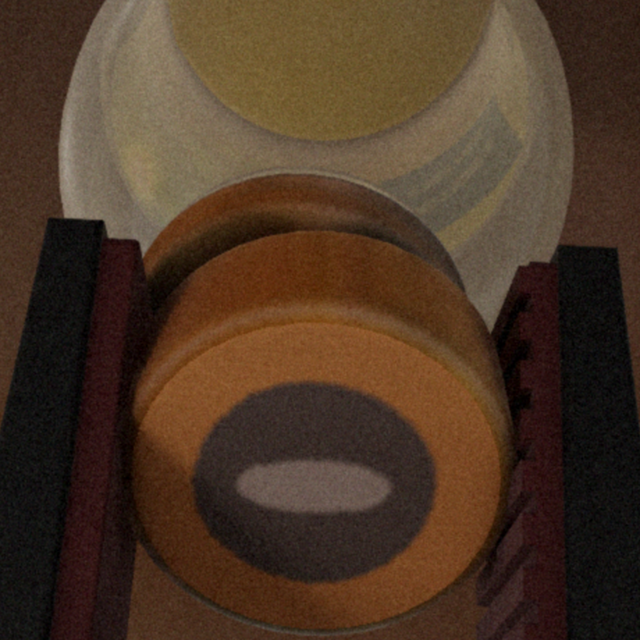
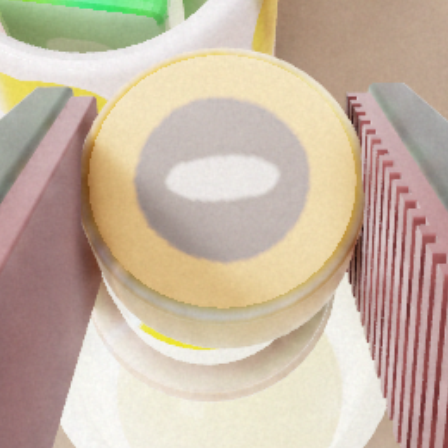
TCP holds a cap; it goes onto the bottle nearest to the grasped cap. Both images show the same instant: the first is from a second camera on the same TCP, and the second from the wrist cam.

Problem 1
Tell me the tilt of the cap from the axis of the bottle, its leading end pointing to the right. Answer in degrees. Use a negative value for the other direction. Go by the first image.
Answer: -0.8

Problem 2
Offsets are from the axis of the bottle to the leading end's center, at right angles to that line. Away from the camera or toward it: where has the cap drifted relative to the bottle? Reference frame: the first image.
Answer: Toward it

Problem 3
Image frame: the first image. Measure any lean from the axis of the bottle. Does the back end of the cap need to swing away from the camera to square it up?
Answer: Yes

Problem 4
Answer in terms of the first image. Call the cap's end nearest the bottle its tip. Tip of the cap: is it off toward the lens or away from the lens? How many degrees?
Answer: Away from the lens, 2.4°

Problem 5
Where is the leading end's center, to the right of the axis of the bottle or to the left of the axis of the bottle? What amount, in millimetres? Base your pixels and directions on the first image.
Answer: 2.3 mm right

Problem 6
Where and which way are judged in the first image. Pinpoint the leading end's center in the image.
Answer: (315, 399)

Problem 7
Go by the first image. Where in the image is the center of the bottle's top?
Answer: (293, 364)

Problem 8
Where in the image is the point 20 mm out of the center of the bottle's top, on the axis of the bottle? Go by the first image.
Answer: (282, 486)

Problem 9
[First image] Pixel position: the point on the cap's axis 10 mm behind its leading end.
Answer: (313, 461)

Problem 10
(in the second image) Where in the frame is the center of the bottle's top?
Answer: (209, 267)

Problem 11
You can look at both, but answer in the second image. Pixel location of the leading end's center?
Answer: (224, 219)

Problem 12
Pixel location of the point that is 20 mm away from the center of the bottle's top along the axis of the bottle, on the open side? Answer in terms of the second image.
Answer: (201, 224)

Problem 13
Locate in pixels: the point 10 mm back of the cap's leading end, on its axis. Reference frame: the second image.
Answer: (223, 190)

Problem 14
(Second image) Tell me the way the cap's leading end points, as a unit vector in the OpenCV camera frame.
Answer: [-0.03, 0.20, 0.98]

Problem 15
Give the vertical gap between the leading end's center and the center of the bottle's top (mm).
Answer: 11.1

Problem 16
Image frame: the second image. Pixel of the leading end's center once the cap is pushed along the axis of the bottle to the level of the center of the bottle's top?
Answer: (226, 243)

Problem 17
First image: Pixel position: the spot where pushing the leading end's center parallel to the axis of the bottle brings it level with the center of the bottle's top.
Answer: (319, 337)

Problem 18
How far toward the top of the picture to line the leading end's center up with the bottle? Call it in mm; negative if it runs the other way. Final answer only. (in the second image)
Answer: -3.3

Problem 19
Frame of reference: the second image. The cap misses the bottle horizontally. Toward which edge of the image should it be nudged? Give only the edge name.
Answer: left

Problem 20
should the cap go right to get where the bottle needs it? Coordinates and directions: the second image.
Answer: no
